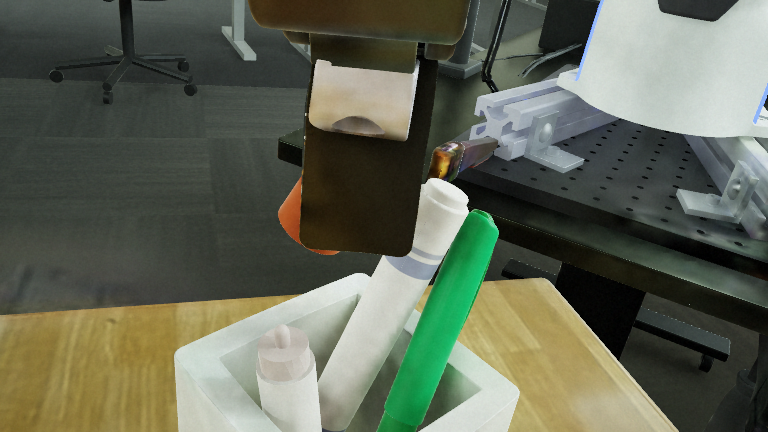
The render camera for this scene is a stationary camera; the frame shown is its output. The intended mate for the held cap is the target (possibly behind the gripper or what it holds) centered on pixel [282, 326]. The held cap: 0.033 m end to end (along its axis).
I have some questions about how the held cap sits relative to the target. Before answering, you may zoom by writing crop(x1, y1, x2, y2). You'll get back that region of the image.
crop(190, 170, 370, 350)
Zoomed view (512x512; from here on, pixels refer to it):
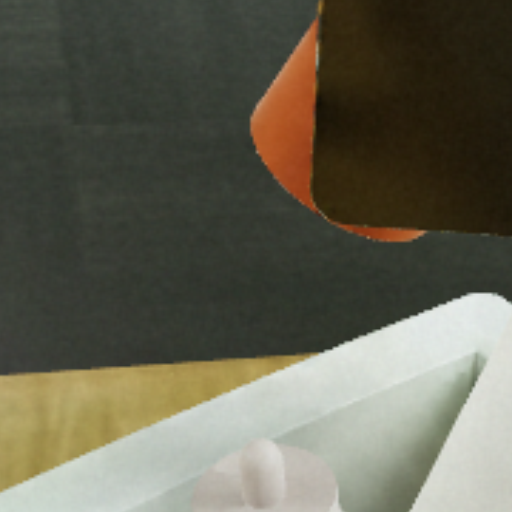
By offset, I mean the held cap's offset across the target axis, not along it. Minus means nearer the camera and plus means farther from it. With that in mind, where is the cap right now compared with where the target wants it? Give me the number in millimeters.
+2.1 mm
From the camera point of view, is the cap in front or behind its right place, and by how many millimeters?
Behind, 2.1 mm
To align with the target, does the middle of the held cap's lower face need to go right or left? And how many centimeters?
0.48 cm left
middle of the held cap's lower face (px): (341, 170)
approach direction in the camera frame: [-0.12, 0.87, 0.48]
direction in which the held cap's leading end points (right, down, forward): [-0.56, 0.73, 0.38]
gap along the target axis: 2.53 cm
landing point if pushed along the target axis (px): (321, 431)
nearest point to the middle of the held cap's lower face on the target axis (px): (276, 180)
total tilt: 27 degrees
